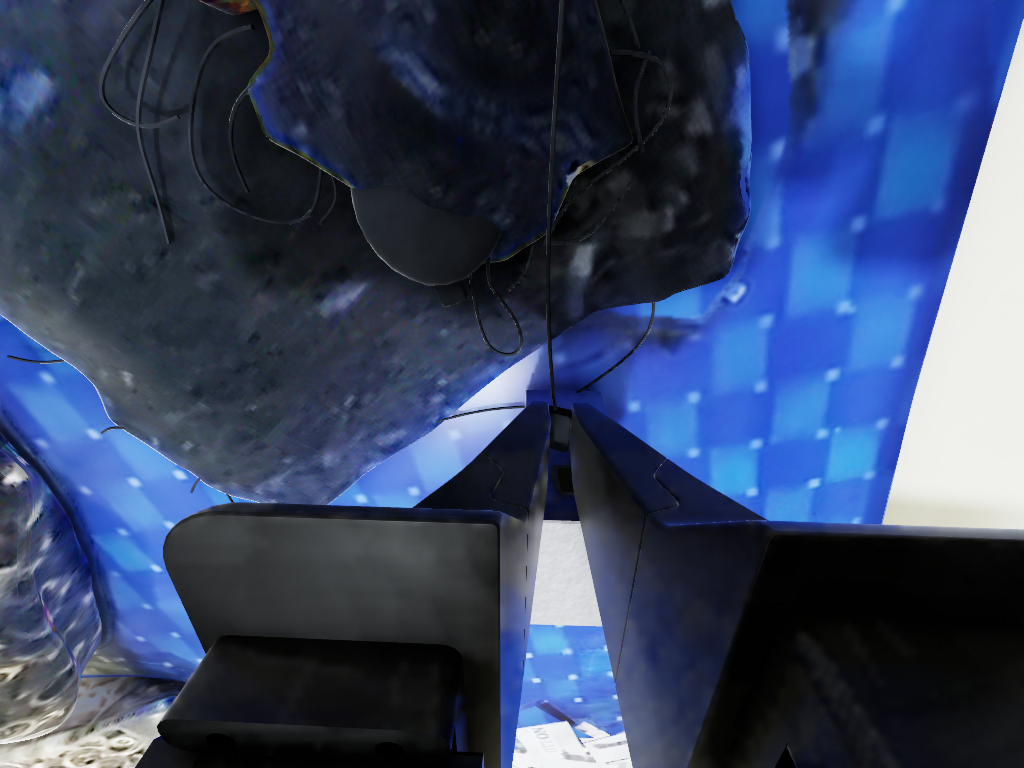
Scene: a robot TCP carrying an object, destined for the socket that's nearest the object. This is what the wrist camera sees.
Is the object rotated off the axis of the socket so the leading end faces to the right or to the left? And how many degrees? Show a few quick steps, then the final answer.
Leading end at (556, 447)
50 mm back along its center line: (570, 246)
If it were straight, that would be at (571, 246)
The difference has a component of 1.8 px to the left
At about 5.0 px/mm, that's 1.8 / 5.0 = 0.4 mm
Its rear end leans asin(0.4 / 50) = 0° that way
Answer: 0°
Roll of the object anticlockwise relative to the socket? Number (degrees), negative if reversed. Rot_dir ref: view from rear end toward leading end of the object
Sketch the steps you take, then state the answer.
Across its leading end, its midline runs from (543, 443) to (569, 450)
Matched to the socket, that would run from (542, 446) to (570, 447)
So it's rolled about 23° clockwise
Answer: -23
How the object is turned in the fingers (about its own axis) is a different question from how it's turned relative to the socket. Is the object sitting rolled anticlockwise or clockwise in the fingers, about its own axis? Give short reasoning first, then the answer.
Across its leading end, its midline runs from (543, 443) to (569, 450)
Square in the fingers, that would run from (542, 446) to (570, 447)
So it's rolled about 22° clockwise
Answer: Clockwise
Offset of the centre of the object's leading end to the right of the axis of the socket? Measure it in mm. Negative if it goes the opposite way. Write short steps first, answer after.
Leading end at (556, 447), socket at (584, 480)
Gap along the axis ≈ 5.3 mm
Pushed straight in, it lands at (555, 463)
Its miss has a component of 30.5 px to the left
Scale that way ≈ 3.95 px/mm
Offset = 30.5 / 3.95 = 7.7 mm
Answer: -7.7
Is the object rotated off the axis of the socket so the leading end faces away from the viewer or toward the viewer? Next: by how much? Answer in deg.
Toward, 1°
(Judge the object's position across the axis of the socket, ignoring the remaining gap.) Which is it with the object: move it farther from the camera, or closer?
Move it closer to the camera, 5.0 mm.
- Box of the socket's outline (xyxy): [558, 467, 612, 493]
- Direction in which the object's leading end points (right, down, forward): [-0.01, 0.88, 0.47]
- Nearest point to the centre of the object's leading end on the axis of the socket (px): (586, 463)
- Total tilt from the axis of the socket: 1°
